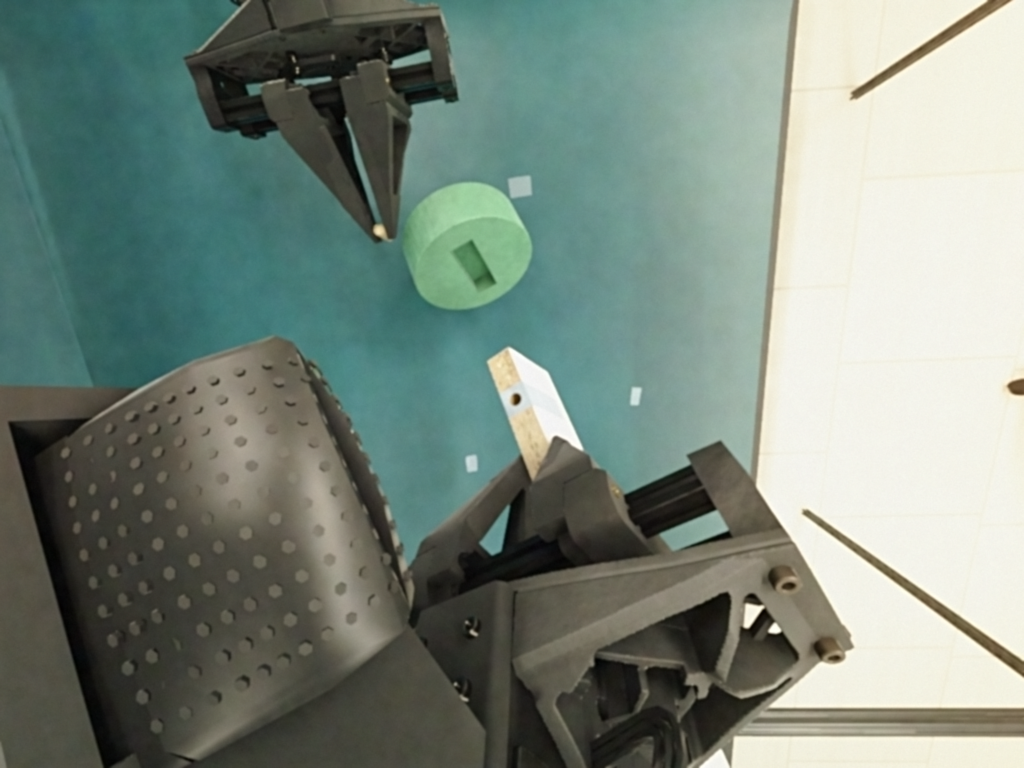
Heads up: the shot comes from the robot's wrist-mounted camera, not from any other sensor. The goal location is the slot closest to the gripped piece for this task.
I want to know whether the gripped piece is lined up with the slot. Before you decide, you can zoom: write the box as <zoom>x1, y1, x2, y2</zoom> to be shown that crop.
<zoom>300, 140, 650, 490</zoom>
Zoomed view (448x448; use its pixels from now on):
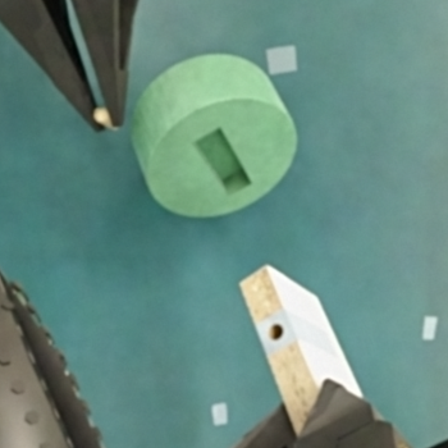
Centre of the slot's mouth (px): (224, 165)
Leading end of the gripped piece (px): (281, 291)
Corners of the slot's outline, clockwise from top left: (191, 142), (220, 126), (252, 183), (228, 196)
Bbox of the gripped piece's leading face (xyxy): [240, 265, 316, 312]
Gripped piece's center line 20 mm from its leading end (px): (294, 323)
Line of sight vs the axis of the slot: 49°
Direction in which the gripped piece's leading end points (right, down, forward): [-0.33, -0.82, 0.46]
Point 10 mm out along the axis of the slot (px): (230, 177)
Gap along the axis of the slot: 8.96 cm
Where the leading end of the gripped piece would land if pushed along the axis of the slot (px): (224, 167)

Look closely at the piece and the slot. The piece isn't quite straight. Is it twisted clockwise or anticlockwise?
anticlockwise

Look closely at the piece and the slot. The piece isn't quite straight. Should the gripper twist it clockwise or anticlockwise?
clockwise

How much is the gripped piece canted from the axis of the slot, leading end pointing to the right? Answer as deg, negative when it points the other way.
1

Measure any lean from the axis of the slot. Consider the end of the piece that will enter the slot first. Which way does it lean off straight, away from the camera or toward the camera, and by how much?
Away from the camera, 4°

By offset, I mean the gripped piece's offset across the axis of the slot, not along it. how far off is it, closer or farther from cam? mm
farther, 1.7 mm

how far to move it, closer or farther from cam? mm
closer, 1.7 mm
